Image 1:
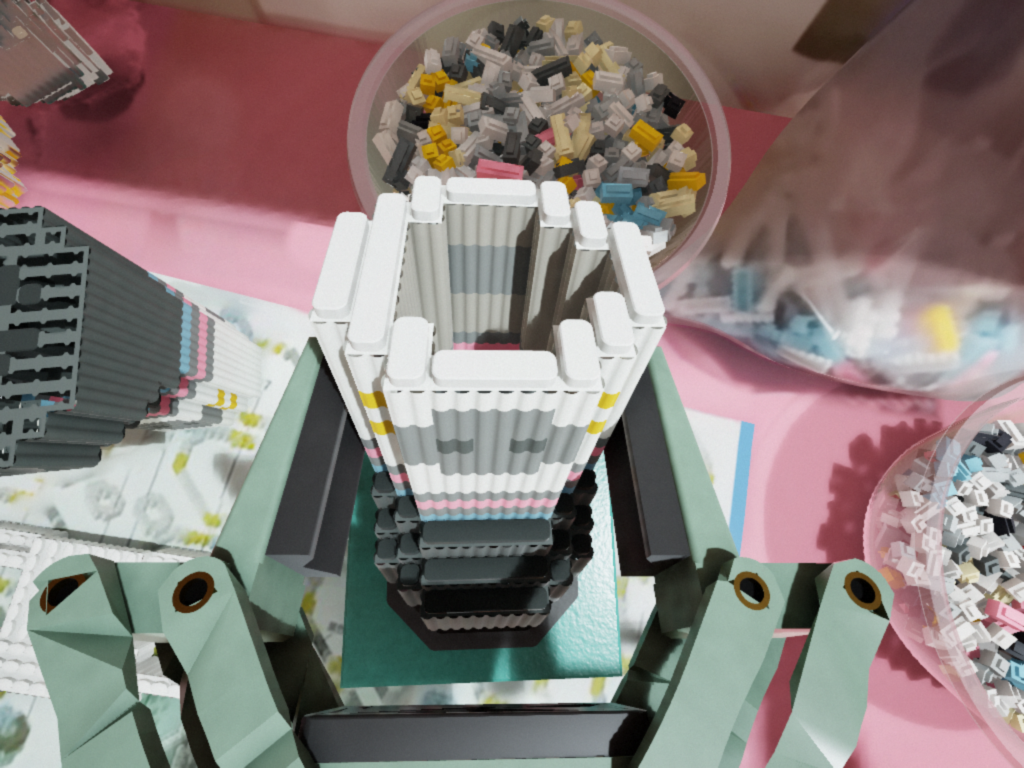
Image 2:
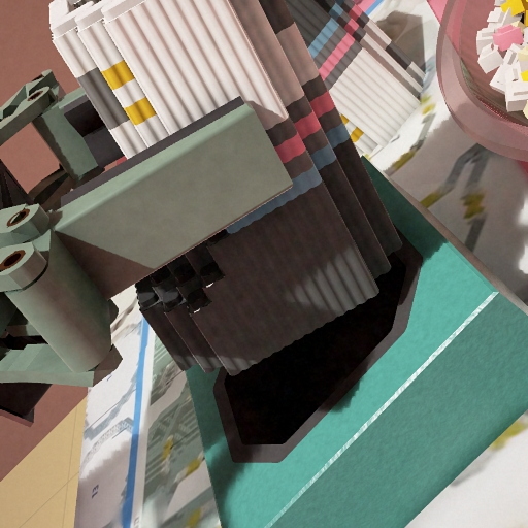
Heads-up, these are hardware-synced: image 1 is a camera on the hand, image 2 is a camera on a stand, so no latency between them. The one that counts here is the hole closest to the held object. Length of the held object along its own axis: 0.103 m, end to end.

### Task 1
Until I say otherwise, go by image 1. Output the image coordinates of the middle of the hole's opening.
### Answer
(483, 524)

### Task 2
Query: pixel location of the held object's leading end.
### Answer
(484, 506)

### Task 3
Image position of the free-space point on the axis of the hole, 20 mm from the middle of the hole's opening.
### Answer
(482, 531)

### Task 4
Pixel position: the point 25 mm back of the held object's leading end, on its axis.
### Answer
(485, 480)

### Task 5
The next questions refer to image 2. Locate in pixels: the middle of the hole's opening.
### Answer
(306, 330)

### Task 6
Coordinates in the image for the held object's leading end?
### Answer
(277, 280)

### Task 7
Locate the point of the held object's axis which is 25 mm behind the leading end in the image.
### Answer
(242, 222)

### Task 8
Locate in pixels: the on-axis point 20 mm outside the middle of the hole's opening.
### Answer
(263, 302)

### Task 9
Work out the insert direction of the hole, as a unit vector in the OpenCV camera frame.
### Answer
[0.74, 0.50, 0.46]

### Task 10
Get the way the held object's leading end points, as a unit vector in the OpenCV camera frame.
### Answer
[0.43, 0.72, 0.54]

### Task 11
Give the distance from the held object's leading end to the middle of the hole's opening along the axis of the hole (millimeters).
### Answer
22

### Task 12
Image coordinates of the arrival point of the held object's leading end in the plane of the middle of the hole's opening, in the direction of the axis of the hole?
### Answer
(324, 312)

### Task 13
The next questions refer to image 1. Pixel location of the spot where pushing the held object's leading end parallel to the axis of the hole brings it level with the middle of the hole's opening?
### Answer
(484, 502)

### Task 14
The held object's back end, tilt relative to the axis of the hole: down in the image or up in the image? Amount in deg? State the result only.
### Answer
22.1° up

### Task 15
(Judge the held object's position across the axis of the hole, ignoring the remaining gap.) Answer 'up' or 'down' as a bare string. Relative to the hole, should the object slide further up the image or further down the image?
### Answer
down
